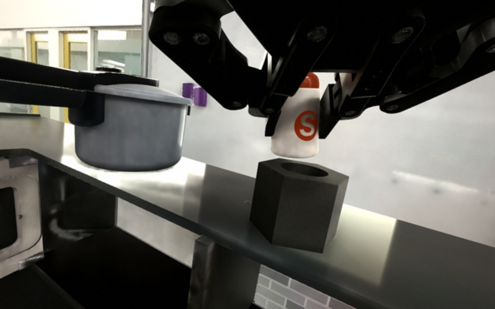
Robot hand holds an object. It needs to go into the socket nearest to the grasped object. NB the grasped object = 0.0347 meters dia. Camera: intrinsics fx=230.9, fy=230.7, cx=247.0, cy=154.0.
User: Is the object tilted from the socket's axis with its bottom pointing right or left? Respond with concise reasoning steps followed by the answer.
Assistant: Bottom at [293, 153]
30 mm back along its center line: [296, 112]
If it were straight, that would be at [301, 112]
The difference has a component of 4.9 px left
At about 1.43 px/mm, that's 4.9 / 1.43 = 3.4 mm
Its top leans asin(3.4 / 30) = 7° that way, so its bottom points right
Answer: right

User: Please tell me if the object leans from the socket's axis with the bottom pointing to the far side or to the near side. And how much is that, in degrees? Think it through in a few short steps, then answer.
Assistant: If it were straight, the object would be seen about 81° from end-on
It's seen about 76° from end-on
Its top leans 81 - 76 = 5° to the near side, so its bottom points to the far side
Answer: far side, 5 degrees
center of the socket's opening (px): [303, 169]
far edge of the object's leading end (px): [294, 148]
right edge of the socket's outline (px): [328, 173]
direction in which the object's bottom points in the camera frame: [-0.01, 0.97, 0.25]
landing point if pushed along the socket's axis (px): [290, 167]
